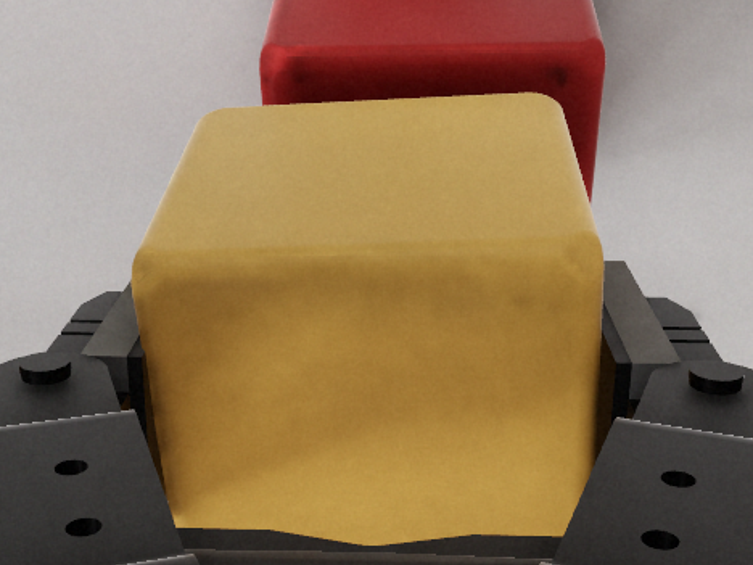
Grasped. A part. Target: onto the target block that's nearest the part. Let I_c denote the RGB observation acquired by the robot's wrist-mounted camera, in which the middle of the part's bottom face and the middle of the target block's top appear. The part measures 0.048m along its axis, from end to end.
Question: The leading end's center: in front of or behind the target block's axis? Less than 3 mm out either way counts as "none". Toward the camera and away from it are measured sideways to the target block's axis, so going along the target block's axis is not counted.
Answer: none

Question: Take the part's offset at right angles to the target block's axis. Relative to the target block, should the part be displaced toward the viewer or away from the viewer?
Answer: Toward the viewer

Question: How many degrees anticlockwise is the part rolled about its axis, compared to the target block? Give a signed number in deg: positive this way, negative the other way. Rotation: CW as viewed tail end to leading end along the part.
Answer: 2

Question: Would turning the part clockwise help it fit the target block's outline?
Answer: Yes.

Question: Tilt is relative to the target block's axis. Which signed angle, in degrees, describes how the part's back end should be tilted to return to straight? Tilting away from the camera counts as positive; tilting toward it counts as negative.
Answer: +9°

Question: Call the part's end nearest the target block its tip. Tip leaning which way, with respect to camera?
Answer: Away from the camera.

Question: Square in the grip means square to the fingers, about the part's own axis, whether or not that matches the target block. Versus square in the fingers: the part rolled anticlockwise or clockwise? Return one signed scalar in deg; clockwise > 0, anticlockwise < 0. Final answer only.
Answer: -3

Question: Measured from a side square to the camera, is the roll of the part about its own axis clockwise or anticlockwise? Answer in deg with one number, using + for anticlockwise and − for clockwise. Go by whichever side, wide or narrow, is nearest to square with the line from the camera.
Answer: 6

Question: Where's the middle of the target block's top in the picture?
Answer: (429, 200)

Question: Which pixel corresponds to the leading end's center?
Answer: (385, 257)

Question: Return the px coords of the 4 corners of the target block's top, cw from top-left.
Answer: (257, 56), (607, 51), (578, 325), (280, 324)

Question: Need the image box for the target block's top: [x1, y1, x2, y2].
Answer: [257, 51, 607, 325]

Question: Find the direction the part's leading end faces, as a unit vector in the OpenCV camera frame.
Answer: [0.08, -0.49, 0.87]

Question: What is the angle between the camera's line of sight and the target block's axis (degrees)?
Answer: 32

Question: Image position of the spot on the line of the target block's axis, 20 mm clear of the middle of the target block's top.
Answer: (429, 279)

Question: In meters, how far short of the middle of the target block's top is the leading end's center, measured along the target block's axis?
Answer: 0.0123 m

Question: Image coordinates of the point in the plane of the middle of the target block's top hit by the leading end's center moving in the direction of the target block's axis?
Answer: (387, 210)
